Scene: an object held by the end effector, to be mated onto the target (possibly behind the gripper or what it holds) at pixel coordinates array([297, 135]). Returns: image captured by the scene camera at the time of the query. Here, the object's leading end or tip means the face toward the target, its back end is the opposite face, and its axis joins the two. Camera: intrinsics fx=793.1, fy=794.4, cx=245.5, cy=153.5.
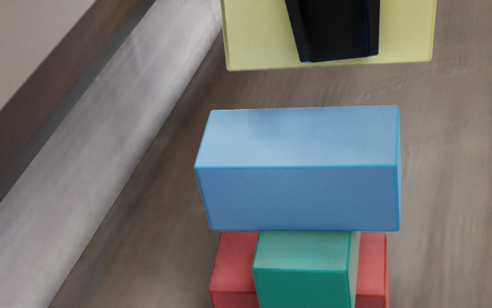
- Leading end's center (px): (325, 42)
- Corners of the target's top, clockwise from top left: (209, 108), (399, 103), (398, 166), (191, 168)
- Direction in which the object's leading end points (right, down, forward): [0.07, 0.76, 0.65]
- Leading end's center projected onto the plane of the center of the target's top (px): (330, 84)
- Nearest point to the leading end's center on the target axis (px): (291, 92)

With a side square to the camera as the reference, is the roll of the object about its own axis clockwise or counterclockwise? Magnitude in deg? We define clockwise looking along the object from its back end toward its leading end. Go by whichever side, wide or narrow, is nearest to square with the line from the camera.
3 degrees counterclockwise

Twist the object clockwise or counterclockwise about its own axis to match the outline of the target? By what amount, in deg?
8 degrees clockwise

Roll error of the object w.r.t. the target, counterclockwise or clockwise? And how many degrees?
8 degrees counterclockwise

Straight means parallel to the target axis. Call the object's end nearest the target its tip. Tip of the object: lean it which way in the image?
Right

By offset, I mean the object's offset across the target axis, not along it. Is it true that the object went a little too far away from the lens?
Yes

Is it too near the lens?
No

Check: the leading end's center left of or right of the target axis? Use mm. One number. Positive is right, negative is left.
+12.1

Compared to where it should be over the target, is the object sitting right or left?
right

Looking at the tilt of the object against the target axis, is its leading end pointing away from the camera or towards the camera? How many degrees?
0 degrees

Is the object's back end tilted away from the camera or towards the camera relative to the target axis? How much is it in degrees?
0 degrees
